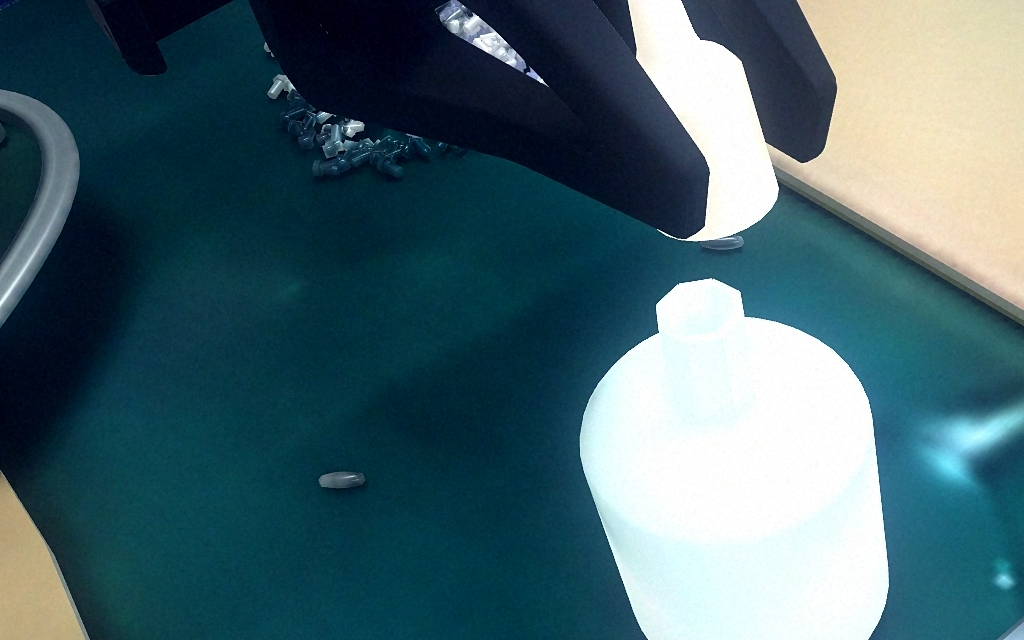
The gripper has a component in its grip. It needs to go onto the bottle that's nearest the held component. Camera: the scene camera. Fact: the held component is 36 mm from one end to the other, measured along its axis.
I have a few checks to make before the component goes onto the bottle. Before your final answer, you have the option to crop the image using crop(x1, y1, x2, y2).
crop(444, 0, 1024, 580)
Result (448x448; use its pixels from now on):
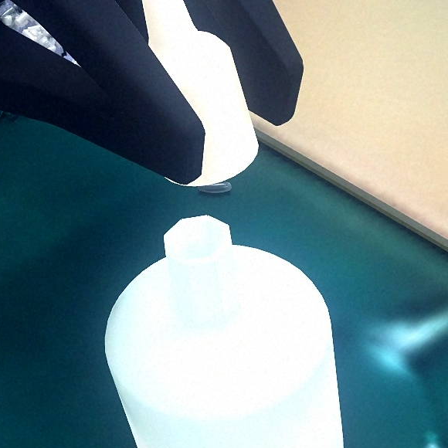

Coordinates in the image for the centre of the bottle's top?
(197, 239)

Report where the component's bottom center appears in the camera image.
(208, 154)

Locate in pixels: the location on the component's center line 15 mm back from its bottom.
(188, 80)

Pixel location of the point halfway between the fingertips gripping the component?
(245, 127)

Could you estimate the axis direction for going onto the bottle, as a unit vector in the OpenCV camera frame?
[0.22, 0.69, 0.69]

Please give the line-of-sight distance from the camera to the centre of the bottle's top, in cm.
19.3 cm

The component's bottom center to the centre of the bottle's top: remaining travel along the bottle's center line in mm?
21 mm

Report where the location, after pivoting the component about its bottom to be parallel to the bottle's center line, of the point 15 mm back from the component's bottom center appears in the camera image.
(196, 84)

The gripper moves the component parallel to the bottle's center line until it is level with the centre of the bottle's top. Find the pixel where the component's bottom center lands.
(221, 240)

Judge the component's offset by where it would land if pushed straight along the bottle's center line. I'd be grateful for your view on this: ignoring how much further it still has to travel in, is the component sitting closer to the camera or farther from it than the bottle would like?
closer

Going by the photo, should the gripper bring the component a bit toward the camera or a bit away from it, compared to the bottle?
A bit away from the camera, 1 mm.

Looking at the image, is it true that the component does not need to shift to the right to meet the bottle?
Yes

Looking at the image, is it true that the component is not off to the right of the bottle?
No

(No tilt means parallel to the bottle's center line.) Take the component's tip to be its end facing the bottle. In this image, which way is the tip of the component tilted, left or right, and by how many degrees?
Right, 4 degrees

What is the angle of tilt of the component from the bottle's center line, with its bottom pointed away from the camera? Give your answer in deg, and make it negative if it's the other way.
-6

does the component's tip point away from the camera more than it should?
no
